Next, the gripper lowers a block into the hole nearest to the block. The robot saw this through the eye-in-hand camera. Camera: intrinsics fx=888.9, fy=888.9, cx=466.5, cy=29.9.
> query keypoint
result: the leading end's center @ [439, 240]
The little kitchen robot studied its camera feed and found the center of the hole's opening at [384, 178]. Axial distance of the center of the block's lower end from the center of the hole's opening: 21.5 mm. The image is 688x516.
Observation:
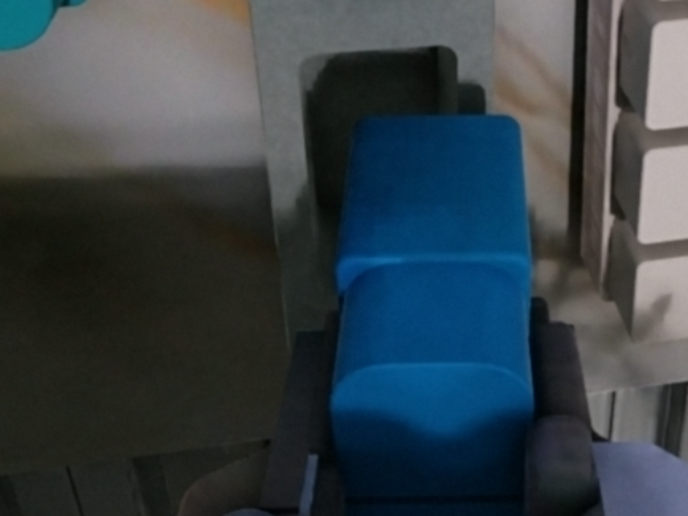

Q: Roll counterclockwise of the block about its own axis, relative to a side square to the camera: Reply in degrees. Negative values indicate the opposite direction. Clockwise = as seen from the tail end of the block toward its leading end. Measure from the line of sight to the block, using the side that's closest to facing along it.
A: 2

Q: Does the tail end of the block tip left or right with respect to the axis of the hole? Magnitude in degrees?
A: Left, 9°

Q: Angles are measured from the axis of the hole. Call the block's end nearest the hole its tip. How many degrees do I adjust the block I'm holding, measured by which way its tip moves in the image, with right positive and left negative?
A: -9°

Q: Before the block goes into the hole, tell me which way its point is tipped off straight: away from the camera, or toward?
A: Toward

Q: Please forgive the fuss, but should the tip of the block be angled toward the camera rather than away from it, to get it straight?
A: No

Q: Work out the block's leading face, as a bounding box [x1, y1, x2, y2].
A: [351, 113, 521, 346]

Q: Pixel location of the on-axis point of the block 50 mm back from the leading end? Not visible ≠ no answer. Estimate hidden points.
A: [435, 460]

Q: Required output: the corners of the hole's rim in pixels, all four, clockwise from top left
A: [296, 55], [457, 44], [458, 281], [318, 297]

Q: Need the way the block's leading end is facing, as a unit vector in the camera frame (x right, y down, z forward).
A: [-0.01, -0.50, 0.86]

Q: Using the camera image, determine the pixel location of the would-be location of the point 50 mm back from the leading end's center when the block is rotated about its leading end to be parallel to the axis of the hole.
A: [481, 442]

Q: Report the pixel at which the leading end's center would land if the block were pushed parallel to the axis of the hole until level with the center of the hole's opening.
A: [427, 180]
